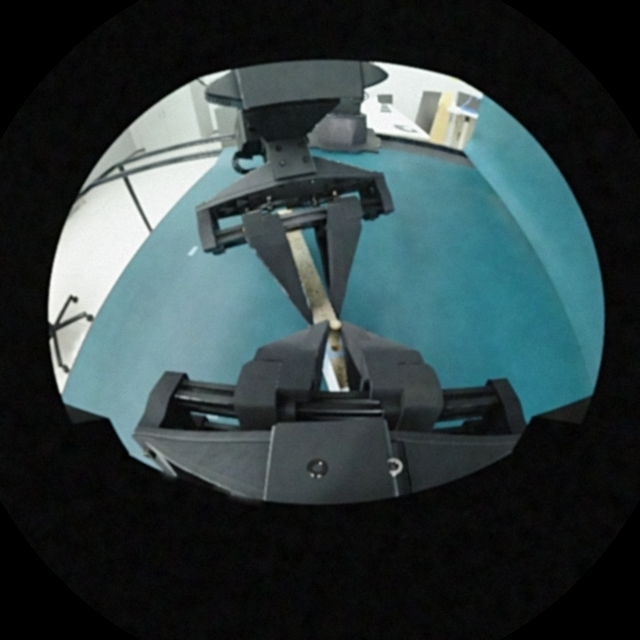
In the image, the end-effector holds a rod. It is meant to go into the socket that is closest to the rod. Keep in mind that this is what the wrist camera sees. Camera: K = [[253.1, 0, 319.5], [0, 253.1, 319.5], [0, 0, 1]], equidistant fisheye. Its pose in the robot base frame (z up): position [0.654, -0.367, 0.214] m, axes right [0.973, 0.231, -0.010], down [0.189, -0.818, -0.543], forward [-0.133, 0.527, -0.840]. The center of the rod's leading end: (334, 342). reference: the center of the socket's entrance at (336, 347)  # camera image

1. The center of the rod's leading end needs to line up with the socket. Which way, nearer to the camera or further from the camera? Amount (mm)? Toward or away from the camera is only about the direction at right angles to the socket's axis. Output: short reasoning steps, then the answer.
Lower end at (334, 342), socket at (336, 347)
Gap along the axis ≈ 5.7 mm
Pushed straight in, it lands at (333, 345)
Its miss has a component of 0.9 px further from the camera
Scale that way ≈ 1.19 px/mm
Offset = 0.9 / 1.19 = 0.8 mm
Answer: nearer, 0.8 mm

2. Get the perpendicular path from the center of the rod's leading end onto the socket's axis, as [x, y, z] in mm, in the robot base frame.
[1.8, -0.5, 0.0]

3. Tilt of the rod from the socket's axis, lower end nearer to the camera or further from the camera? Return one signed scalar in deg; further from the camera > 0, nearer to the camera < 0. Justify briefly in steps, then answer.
If it were straight, the rod would be seen about 28° from end-on
It's seen about 27° from end-on
Its upper end leans 28 - 27 = 1° nearer to the camera, so its lower end points further from the camera
Answer: +1

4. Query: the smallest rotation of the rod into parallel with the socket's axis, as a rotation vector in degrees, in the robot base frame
[-1, 0, 0]
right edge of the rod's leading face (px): (339, 342)
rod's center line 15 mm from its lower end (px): (335, 332)
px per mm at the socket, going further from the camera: 1.2
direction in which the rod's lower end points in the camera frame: [0.00, 0.53, 0.85]
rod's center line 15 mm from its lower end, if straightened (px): (334, 331)
